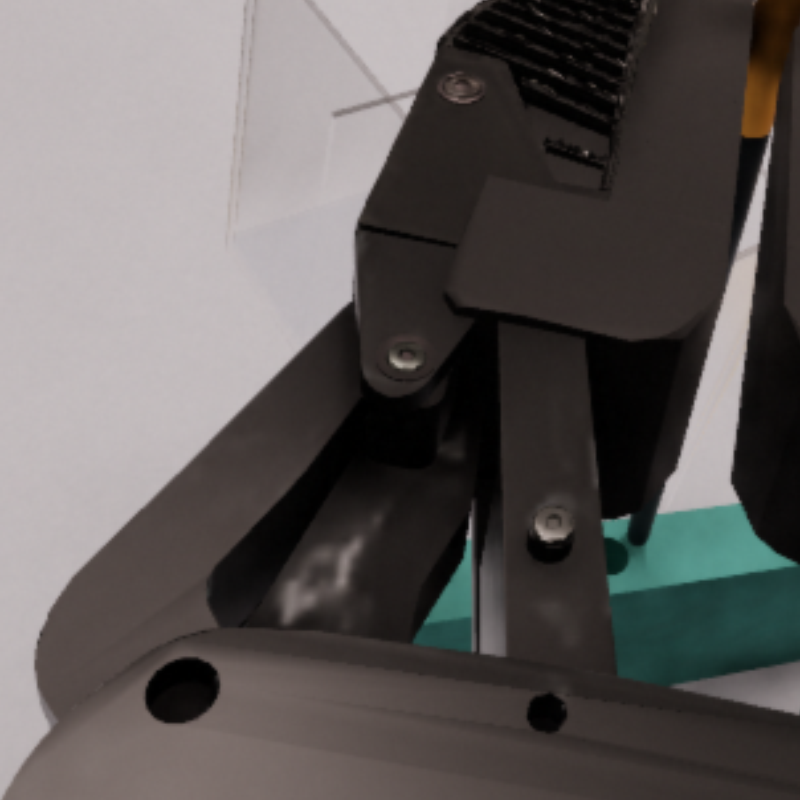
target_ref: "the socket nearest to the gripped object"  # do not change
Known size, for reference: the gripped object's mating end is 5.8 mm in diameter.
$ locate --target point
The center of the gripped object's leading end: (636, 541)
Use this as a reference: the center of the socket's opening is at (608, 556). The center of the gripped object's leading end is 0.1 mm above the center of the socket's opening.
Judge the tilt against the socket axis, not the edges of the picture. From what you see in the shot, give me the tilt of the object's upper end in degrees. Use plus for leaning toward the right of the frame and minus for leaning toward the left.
-5°

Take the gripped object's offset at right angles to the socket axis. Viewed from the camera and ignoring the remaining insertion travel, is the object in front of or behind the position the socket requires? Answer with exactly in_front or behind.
behind
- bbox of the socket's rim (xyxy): [588, 537, 628, 575]
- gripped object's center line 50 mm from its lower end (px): (680, 376)
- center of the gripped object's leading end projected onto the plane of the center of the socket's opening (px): (636, 541)
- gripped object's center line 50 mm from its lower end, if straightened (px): (705, 382)
